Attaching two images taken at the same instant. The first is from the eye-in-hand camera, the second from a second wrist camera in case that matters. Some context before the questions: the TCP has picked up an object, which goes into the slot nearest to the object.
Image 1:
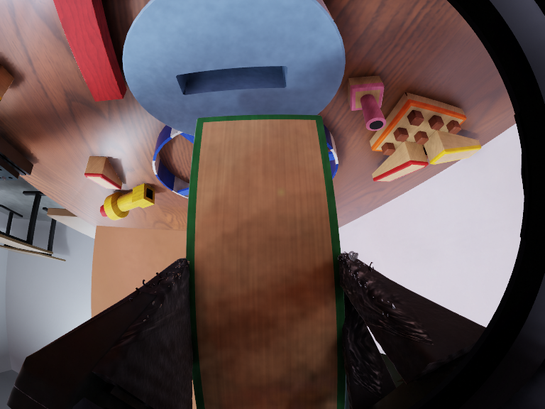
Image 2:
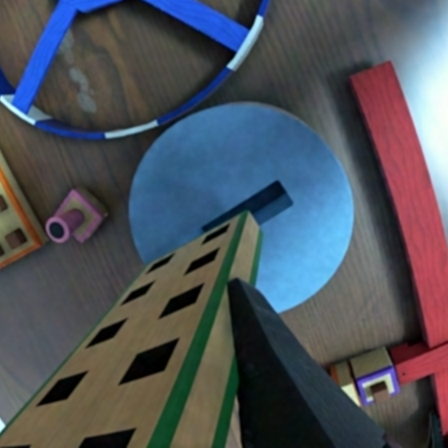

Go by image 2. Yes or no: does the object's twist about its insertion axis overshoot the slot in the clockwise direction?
Yes
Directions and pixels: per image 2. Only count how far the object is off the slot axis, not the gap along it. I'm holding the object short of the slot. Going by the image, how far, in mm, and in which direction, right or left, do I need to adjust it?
13.1 mm, right
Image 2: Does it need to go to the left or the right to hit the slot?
right
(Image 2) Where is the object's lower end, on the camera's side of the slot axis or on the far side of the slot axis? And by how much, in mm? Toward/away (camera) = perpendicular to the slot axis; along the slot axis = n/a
10.0 mm to the far side
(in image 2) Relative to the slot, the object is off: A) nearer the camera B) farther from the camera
B
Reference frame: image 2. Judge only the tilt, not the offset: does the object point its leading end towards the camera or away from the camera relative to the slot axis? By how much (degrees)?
1° away
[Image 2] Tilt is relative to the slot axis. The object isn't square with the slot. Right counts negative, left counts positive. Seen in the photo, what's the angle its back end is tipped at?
2°
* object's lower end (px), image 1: [259, 122]
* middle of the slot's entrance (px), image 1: [231, 79]
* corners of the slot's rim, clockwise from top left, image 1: [175, 75], [287, 66], [286, 87], [183, 95]
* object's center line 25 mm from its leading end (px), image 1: [260, 164]
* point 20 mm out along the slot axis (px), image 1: [229, 103]
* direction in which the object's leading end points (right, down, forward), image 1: [-0.04, -0.96, 0.29]
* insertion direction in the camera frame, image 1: [-0.04, -0.94, 0.33]
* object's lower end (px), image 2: [202, 250]
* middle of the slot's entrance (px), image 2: [238, 221]
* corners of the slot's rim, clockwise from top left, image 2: [185, 237], [278, 179], [294, 204], [201, 259]
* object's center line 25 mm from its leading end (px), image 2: [192, 270]
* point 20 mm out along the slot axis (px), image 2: [235, 233]
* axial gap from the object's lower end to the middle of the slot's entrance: 31.8 mm
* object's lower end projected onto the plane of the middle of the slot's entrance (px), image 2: [211, 229]
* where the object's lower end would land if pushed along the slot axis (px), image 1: [258, 83]
